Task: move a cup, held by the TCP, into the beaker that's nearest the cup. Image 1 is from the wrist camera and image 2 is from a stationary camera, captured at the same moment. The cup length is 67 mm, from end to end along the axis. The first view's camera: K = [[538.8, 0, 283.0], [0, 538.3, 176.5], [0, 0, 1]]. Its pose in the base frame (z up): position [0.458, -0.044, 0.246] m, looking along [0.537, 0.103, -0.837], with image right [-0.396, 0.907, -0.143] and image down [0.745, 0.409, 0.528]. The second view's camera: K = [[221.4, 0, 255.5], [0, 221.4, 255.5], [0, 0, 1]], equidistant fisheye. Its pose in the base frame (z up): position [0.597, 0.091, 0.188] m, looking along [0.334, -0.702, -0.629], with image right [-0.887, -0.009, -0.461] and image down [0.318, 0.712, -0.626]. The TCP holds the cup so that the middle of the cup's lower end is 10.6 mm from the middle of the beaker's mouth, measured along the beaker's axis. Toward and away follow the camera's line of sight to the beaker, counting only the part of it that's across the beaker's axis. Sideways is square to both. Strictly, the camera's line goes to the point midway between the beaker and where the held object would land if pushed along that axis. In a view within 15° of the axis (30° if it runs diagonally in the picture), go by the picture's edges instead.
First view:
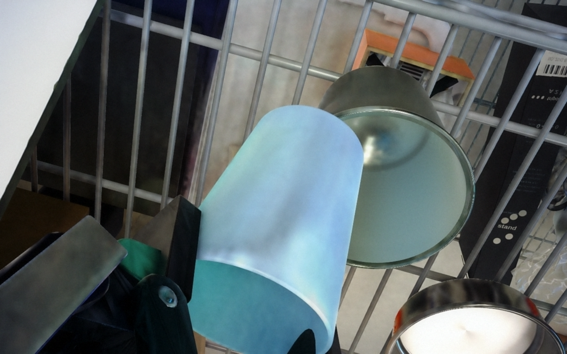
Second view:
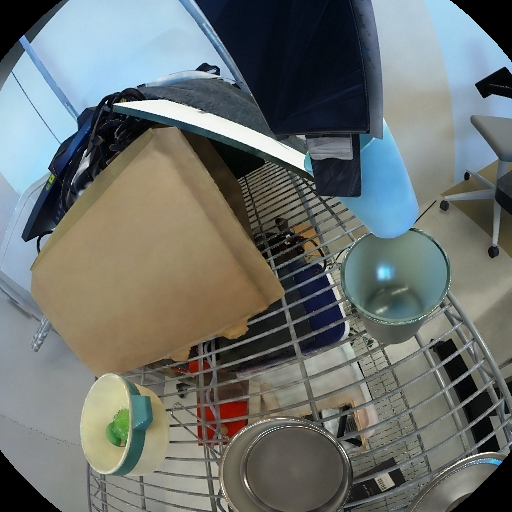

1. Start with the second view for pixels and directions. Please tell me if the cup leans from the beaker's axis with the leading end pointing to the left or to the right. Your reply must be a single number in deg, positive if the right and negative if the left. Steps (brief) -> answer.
Leading end at (393, 215)
30 mm back along its center line: (375, 184)
If it were straight, that would be at (389, 178)
The difference has a component of 14.5 px to the left
At about 1.56 px/mm, that's 14.5 / 1.56 = 9.3 mm
Its rear end leans asin(9.3 / 30) = 18° that way, so its leading end points to the right
Answer: 18
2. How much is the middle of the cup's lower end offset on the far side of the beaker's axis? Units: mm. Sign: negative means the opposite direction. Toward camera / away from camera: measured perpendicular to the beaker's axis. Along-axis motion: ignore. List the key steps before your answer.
The second view: leading end at (393, 215), beaker at (396, 267)
The first view: leading end at (309, 147), beaker at (374, 196)
Let g be the gap along the axis, d the offset away from the second view's camera, and s the offset to the right in the second view
s ≈ -0.9 mm
In the second view it looks 35.1 mm out along the axis: 0.59 g + 0.81 d = 35.1
In the first view it looks -17.1 mm out along the axis: 0.56 g - 0.66 d - 0.51 s = -17.1
Solving: g = 10.6 mm, d = 35.6 mm
Answer: 35.6
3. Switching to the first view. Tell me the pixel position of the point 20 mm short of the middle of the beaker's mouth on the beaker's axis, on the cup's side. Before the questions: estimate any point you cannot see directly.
(374, 227)
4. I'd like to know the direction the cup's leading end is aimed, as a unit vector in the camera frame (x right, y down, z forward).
[0.30, -0.72, 0.63]
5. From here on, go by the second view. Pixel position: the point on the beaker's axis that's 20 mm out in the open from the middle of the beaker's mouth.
(396, 245)
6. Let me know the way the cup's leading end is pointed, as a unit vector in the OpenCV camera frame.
[0.72, 0.52, 0.46]
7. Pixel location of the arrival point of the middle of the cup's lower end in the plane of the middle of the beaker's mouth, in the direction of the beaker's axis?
(393, 226)
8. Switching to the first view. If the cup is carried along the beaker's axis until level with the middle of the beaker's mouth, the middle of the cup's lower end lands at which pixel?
(312, 133)
